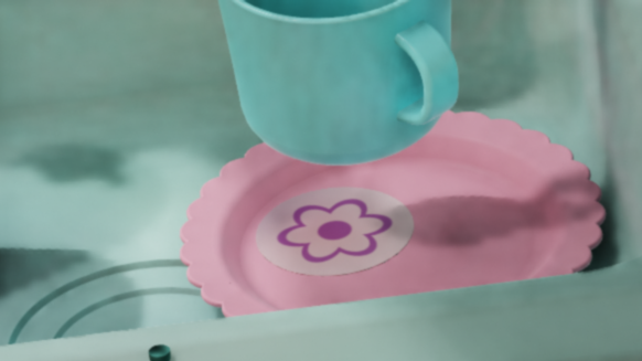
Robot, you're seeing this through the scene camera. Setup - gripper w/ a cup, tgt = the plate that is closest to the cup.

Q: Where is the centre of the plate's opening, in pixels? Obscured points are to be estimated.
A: (382,224)
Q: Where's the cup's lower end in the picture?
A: (347,112)
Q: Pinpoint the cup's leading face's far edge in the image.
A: (343,57)
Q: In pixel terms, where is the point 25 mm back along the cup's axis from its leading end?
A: (337,16)
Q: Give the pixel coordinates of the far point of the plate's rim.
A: (373,130)
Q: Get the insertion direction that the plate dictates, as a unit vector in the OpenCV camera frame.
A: [0.10, 0.83, 0.55]
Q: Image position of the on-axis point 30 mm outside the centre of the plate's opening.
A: (371,104)
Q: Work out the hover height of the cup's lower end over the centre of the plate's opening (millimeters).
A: 26.0 mm
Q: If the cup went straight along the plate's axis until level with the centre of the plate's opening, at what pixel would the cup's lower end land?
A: (357,216)
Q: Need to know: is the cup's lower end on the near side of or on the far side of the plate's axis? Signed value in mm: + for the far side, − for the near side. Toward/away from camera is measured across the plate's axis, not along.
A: +4.0
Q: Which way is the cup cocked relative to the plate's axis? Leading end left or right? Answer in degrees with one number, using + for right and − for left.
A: +1
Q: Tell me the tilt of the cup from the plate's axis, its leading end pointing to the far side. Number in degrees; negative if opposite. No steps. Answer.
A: +6
